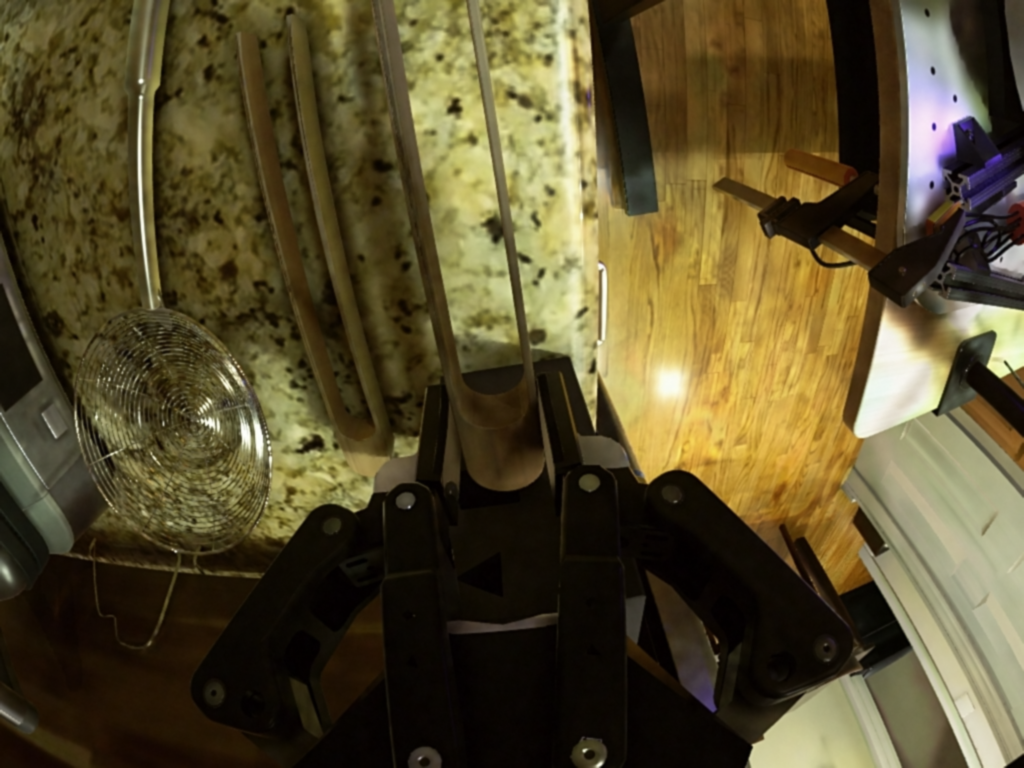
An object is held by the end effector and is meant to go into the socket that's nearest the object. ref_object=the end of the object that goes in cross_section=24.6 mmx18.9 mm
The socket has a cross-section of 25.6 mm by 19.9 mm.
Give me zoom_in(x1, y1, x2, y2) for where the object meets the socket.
zoom_in(340, 200, 650, 510)
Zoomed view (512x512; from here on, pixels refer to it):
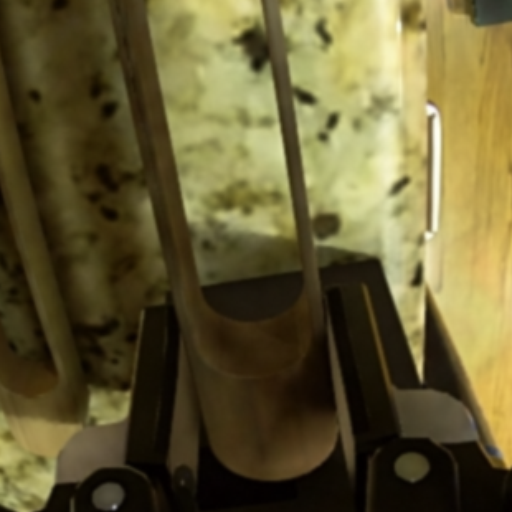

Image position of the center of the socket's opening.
(235,473)

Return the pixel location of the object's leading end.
(279,450)

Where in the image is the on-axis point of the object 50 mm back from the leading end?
(239,236)

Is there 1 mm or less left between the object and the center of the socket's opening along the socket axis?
No

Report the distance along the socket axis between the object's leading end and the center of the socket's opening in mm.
8 mm

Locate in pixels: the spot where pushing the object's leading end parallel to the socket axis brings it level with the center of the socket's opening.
(284,475)

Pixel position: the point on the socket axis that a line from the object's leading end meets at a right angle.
(229,448)

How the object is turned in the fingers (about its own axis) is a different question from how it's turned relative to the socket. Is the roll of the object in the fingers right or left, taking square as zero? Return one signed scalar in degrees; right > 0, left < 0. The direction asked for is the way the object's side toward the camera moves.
0.8

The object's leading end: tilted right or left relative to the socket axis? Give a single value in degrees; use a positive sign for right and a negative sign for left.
-0.8

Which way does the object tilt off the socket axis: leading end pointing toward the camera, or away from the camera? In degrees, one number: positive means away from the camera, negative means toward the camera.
-1.4

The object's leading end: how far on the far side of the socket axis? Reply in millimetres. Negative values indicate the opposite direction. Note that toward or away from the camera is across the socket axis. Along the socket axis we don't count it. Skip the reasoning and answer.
-4

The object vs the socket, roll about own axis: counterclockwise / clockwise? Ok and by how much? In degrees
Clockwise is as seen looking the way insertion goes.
Clockwise, 0.5°

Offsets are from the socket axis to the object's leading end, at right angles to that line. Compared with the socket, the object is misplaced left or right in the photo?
Right

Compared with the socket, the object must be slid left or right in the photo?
Left
